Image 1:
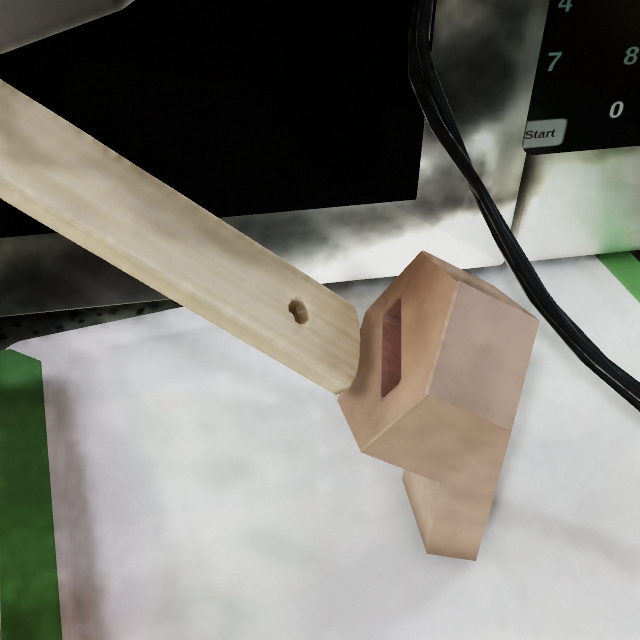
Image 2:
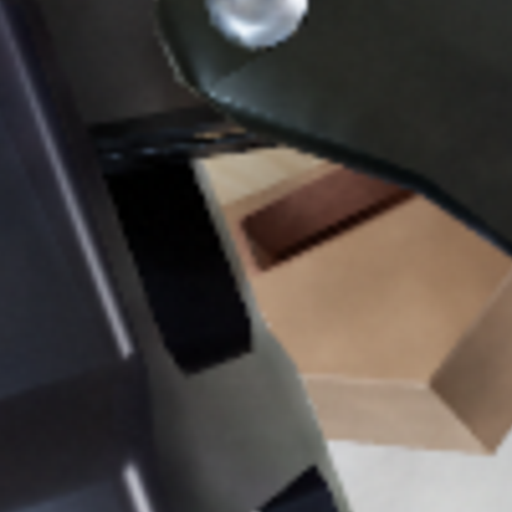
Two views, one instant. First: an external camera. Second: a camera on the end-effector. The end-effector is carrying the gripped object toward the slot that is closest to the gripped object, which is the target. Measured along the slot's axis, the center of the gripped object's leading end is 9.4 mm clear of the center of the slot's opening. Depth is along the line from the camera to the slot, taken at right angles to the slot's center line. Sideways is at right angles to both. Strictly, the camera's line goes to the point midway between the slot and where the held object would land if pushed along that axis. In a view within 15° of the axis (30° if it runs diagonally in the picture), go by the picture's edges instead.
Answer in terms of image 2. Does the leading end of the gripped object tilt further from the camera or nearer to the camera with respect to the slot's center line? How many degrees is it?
12.1° further
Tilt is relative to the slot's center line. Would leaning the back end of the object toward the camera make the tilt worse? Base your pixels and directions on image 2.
Yes
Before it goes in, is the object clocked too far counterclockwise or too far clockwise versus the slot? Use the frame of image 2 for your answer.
clockwise
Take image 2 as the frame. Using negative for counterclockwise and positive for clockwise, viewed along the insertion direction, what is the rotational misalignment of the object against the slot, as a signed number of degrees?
+4.7°
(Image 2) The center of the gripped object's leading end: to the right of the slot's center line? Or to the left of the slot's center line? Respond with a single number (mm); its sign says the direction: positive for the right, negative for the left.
-4
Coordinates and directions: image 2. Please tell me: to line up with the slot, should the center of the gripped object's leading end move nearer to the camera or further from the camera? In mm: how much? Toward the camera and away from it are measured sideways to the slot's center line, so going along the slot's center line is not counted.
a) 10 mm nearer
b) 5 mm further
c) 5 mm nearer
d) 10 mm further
c
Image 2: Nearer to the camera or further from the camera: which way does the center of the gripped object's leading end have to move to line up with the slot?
Nearer
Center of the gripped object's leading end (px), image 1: (354, 354)
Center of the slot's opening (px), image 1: (391, 346)
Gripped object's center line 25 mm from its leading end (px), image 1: (283, 310)
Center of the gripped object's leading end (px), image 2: (280, 161)
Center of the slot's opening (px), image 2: (346, 197)
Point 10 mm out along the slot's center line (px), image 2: (319, 165)
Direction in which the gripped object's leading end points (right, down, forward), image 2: [0.51, 0.34, 0.79]
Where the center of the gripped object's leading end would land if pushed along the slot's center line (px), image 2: (307, 191)
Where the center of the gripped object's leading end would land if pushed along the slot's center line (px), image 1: (383, 367)
